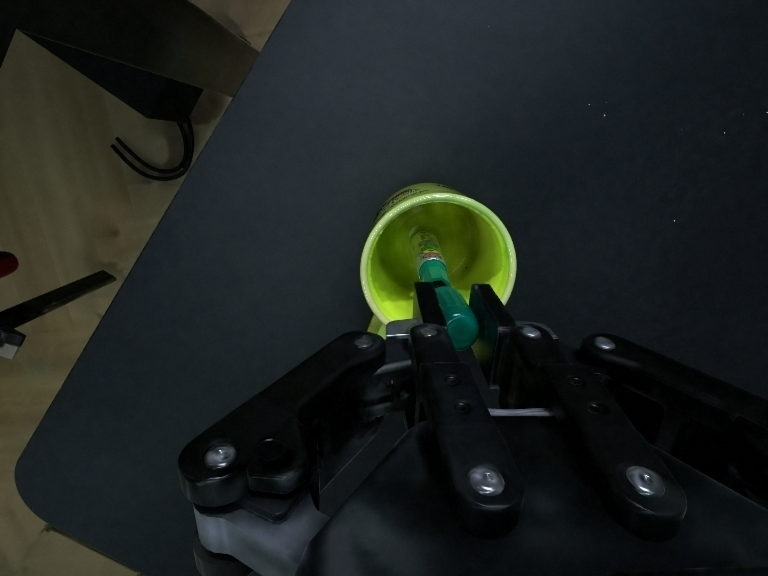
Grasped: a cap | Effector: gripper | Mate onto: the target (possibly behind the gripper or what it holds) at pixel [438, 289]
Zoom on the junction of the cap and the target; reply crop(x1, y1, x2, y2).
crop(380, 200, 530, 350)
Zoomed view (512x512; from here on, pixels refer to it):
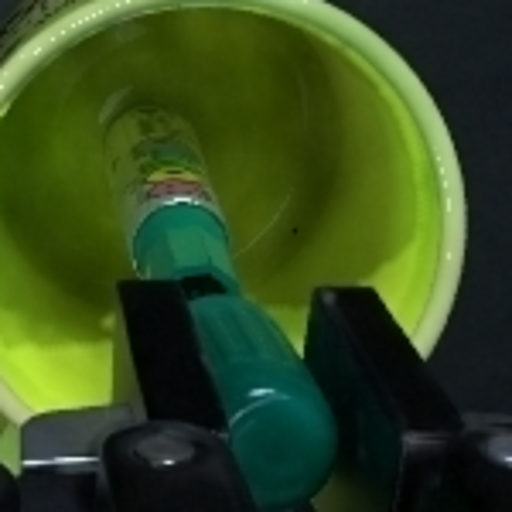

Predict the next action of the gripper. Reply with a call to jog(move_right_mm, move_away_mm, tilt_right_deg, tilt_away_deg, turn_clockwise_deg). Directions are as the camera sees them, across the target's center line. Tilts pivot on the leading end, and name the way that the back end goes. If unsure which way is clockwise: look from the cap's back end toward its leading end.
jog(0.1, 4.5, -4, 3, 0)
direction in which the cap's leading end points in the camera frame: [-0.03, -0.22, 0.97]
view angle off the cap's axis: 18 degrees
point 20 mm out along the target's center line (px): [213, 352]
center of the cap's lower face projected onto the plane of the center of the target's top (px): [189, 278]
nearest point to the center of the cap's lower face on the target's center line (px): [228, 398]
